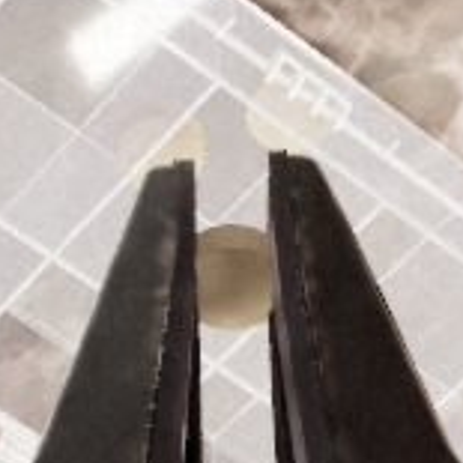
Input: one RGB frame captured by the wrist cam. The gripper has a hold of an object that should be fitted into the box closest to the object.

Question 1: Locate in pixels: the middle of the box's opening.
(217, 229)
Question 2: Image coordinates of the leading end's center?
(231, 251)
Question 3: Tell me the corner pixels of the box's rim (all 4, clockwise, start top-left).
(220, 85), (381, 202), (214, 362), (56, 256)
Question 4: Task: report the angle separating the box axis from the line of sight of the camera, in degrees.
46
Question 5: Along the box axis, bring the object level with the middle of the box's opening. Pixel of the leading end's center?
(230, 229)
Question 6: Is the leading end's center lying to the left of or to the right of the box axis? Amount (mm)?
1.5 mm right
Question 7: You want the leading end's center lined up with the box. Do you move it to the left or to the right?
left
